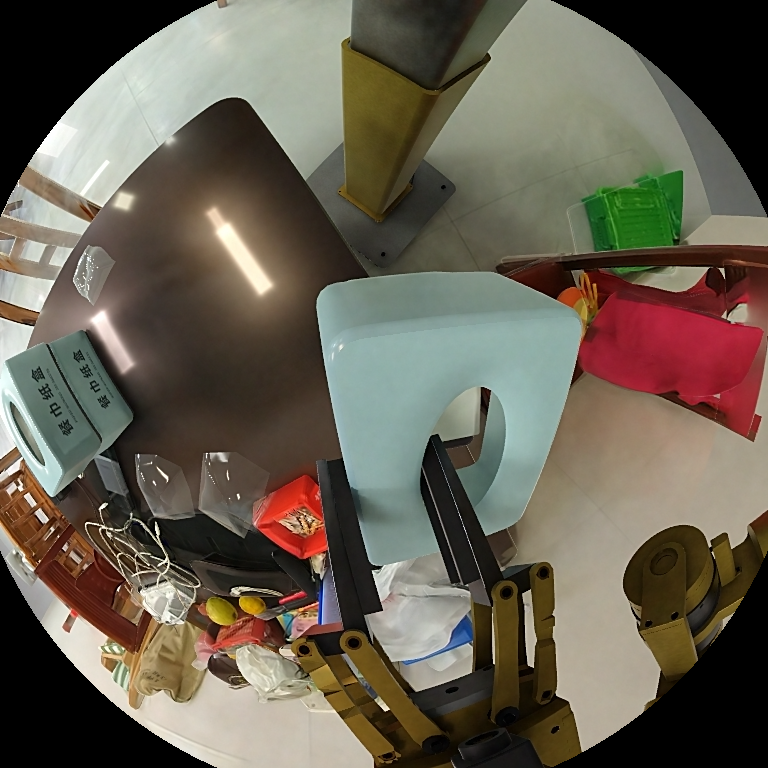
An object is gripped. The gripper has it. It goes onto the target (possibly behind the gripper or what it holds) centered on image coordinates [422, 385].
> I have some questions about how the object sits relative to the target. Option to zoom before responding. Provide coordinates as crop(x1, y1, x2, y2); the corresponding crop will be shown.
crop(200, 280, 520, 600)
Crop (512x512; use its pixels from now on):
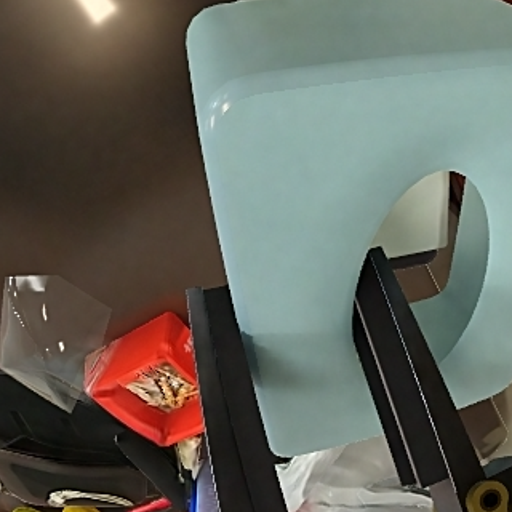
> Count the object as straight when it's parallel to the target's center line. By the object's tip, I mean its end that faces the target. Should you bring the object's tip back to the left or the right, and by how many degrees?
The right, 6°
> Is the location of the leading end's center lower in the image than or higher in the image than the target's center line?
lower
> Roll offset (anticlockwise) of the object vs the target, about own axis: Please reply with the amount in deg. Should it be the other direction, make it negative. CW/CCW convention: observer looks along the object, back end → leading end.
-1
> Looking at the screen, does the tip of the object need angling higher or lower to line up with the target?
Lower
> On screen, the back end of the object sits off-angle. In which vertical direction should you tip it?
Up
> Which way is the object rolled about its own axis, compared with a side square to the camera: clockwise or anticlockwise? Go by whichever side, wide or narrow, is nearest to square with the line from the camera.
clockwise
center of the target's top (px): (356, 168)
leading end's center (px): (353, 191)
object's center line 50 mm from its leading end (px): (402, 270)
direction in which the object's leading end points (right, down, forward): [-0.22, -0.47, 0.85]
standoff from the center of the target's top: 19.4 mm
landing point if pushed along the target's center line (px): (343, 174)
